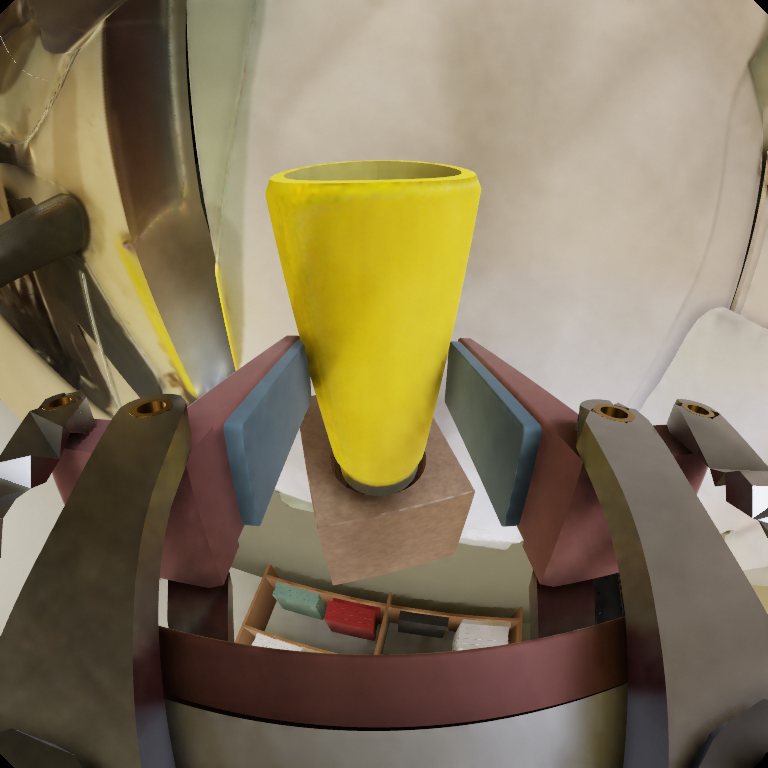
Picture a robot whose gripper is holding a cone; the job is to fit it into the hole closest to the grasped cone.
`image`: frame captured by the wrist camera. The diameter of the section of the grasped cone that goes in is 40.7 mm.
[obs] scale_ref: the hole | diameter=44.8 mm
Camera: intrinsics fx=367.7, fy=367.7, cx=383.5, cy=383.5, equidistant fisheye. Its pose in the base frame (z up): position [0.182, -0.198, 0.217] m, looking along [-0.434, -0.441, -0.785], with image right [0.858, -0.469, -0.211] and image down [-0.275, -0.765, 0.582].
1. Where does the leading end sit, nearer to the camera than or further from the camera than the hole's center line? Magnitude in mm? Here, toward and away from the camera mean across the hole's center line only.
Nearer, 13.6 mm
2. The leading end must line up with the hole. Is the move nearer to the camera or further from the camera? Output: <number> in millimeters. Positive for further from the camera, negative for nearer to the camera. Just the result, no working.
+13.6
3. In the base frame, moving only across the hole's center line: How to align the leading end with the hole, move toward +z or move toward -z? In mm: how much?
-z, 13.1 mm
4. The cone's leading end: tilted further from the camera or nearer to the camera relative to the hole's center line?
Further
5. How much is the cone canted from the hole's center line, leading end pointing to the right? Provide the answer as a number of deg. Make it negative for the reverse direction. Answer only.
+1
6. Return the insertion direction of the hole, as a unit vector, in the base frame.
[-0.48, -0.88, 0.00]
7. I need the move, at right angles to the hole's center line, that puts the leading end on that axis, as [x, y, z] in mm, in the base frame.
[-3.1, 1.7, -13.1]
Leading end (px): (379, 463)
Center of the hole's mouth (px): (378, 456)
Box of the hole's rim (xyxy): [329, 424, 426, 495]
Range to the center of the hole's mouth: 17.2 cm
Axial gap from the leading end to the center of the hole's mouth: 10.6 mm
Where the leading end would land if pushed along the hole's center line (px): (379, 479)
